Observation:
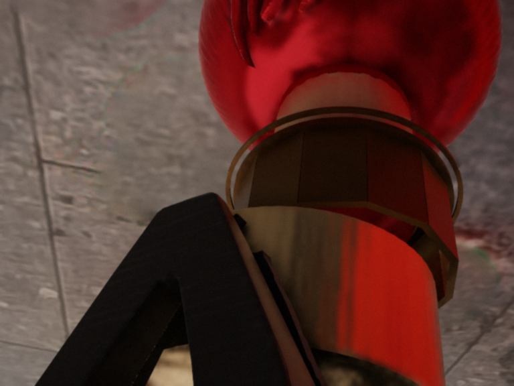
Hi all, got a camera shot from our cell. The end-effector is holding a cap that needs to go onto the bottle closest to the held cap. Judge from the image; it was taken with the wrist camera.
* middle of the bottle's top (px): [338, 278]
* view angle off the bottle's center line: 55 degrees
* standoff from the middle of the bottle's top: 3.2 mm
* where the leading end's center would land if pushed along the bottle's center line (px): [298, 272]

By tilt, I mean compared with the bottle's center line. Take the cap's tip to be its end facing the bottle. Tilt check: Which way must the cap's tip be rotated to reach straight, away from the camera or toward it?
The tip must be rotated 4° away from the camera.

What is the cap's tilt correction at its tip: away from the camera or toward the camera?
The tip needs 4° away from the camera.

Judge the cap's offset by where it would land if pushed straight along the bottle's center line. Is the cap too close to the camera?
Yes.

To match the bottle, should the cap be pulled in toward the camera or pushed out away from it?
Pushed out

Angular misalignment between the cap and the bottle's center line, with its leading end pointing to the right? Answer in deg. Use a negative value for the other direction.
+1

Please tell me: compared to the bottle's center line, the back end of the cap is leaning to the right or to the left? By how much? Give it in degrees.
1 degree left

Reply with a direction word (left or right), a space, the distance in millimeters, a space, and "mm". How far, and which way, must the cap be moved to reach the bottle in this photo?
right 7.3 mm

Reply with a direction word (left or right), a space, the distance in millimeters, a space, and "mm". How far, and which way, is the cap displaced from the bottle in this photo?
left 7.3 mm
